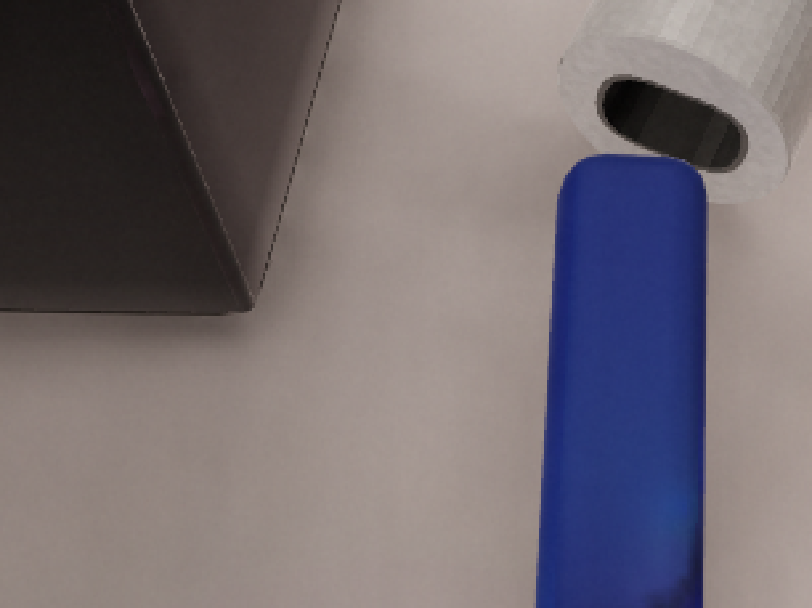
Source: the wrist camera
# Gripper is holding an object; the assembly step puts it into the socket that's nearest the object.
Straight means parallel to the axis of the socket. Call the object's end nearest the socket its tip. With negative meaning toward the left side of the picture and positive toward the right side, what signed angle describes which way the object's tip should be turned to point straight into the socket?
+21°

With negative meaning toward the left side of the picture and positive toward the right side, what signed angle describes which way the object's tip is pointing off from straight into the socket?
-21°

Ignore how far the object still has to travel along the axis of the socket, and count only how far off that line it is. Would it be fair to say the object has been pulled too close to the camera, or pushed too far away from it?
pulled

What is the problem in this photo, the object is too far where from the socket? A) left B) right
A

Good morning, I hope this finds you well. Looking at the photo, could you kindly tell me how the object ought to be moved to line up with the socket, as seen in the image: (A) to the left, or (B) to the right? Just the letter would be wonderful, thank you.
B
